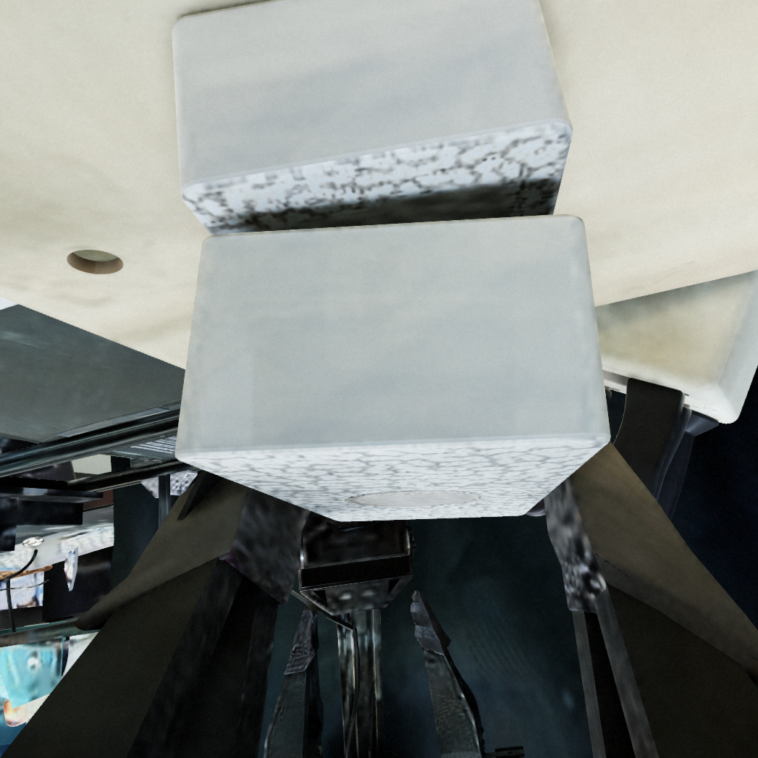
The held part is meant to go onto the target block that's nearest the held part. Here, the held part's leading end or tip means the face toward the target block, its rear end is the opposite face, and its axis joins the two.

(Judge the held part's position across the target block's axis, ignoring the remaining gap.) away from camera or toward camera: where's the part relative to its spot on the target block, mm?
away from camera, 3.0 mm

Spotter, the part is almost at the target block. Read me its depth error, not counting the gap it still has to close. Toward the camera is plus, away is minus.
-3.0 mm

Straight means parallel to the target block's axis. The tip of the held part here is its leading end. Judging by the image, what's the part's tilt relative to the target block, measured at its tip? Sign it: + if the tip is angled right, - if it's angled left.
6.2°

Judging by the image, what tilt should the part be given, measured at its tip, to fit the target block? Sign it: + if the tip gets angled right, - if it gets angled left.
-6.2°
